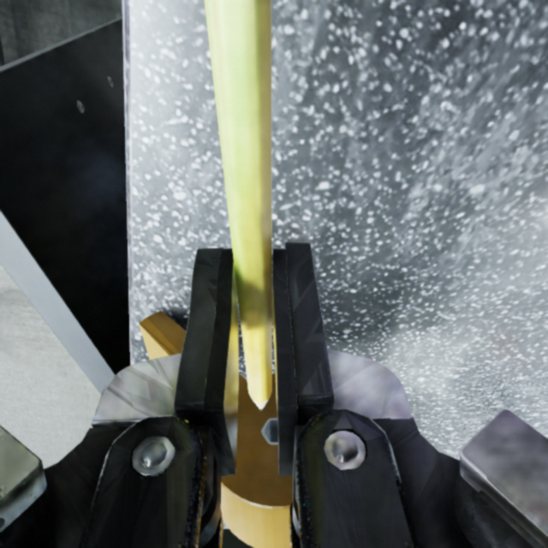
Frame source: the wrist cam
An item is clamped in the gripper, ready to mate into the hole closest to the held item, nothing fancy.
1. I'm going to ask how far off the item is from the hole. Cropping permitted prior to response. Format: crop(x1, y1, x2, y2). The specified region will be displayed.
crop(190, 350, 360, 520)
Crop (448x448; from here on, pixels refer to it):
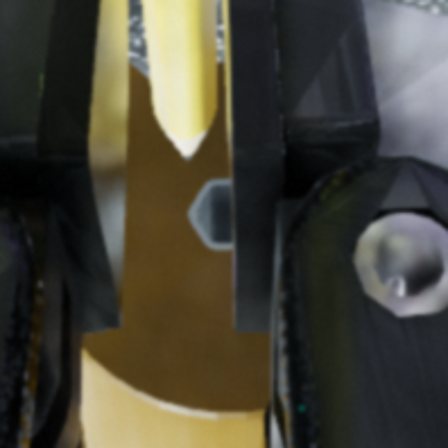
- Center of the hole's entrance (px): [230, 213]
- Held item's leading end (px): [188, 158]
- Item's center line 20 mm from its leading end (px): [184, 94]
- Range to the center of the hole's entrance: 15.2 cm
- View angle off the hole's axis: 32°
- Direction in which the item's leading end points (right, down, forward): [0.00, 0.63, 0.78]
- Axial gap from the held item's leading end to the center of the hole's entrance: 5.9 mm
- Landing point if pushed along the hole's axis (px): [190, 185]
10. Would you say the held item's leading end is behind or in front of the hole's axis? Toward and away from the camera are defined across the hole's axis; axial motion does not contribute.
Behind
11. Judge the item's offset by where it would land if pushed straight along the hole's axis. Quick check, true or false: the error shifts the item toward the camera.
False
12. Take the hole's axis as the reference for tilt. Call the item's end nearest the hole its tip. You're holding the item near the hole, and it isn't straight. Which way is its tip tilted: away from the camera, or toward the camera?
away
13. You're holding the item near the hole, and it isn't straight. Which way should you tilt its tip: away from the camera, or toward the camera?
toward
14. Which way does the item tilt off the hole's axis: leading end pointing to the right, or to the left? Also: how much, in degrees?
0°
